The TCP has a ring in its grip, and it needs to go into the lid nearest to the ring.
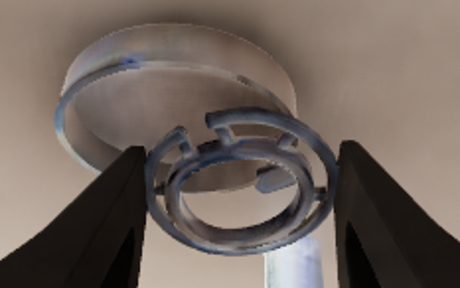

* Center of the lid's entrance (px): (178,138)
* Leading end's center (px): (237,182)
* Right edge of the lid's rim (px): (290,145)
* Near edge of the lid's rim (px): (178,66)
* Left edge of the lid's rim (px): (62,131)
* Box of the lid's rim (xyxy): [64, 66, 290, 192]
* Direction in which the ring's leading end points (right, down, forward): [-0.01, -0.58, 0.82]
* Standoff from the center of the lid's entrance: 7.2 mm
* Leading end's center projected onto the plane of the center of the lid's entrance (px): (238,151)
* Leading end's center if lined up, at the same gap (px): (174,170)
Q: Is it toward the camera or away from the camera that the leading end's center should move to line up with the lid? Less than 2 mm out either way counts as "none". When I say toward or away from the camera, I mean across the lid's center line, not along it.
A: Toward
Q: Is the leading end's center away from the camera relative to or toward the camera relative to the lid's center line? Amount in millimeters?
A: Away, 3.4 mm
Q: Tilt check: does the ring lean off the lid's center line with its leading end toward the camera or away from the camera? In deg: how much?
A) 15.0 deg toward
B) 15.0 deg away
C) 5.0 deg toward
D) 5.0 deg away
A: B
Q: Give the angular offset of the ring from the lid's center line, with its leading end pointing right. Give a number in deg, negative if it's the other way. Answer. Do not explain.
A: 0.8
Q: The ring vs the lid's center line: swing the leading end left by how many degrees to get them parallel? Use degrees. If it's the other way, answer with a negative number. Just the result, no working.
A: 0.8
